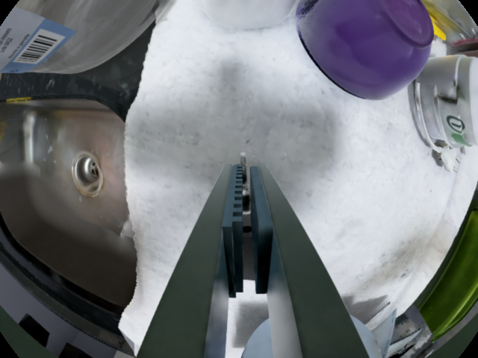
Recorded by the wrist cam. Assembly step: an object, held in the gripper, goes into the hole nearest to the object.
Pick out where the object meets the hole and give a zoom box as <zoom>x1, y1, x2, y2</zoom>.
<zoom>170, 110, 300, 240</zoom>
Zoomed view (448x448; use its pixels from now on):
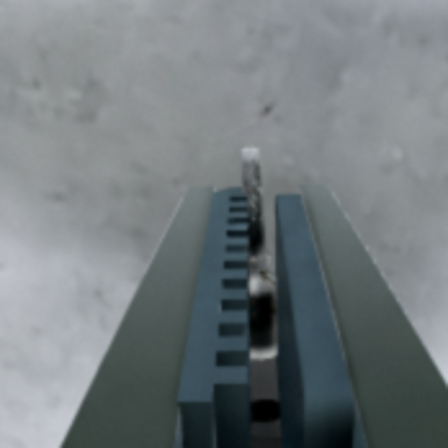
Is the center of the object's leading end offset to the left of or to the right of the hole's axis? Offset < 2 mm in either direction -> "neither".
neither
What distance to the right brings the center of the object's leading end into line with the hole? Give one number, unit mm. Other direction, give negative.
0.2
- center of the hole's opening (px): [264, 410]
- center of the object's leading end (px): [260, 354]
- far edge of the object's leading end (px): [259, 344]
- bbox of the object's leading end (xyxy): [238, 344, 281, 364]
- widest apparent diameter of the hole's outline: 48 px
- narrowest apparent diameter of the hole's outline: 23 px
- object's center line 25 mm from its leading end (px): [251, 163]
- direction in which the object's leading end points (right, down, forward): [0.05, 0.95, 0.30]
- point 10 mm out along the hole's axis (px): [261, 344]
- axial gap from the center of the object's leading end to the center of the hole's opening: 9.5 mm
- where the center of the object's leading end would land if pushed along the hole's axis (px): [263, 417]
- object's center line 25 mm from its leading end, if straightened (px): [249, 161]
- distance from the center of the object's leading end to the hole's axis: 1.9 mm
